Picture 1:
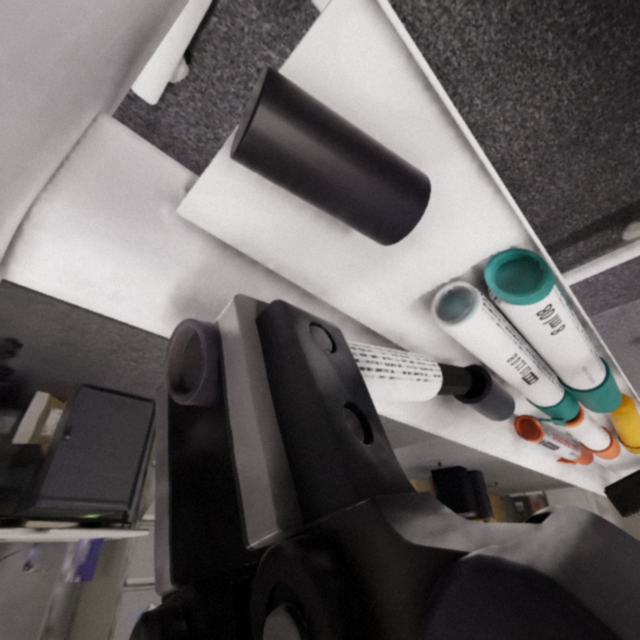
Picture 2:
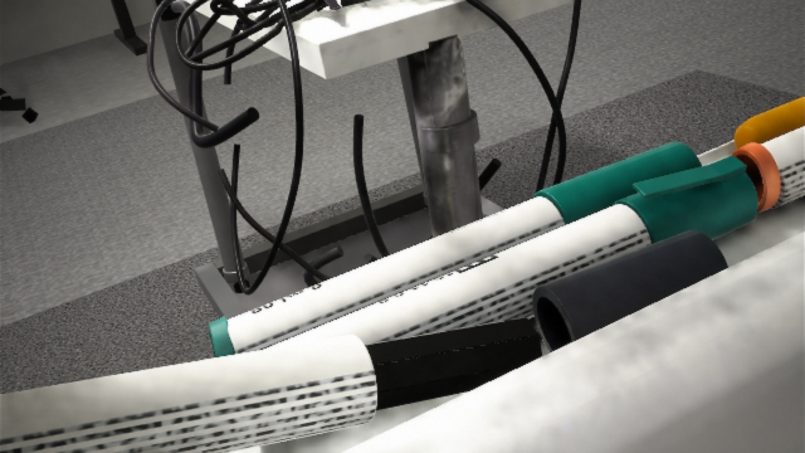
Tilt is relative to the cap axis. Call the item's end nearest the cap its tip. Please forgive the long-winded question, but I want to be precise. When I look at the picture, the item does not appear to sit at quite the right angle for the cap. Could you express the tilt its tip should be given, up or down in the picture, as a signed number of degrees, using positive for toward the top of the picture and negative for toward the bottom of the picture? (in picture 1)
-15°
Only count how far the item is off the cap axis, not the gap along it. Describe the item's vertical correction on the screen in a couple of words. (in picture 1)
Move it up
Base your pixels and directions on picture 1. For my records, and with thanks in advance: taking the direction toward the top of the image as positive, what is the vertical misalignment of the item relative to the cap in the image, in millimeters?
-0.6 mm
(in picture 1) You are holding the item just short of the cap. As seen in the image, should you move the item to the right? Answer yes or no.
Yes
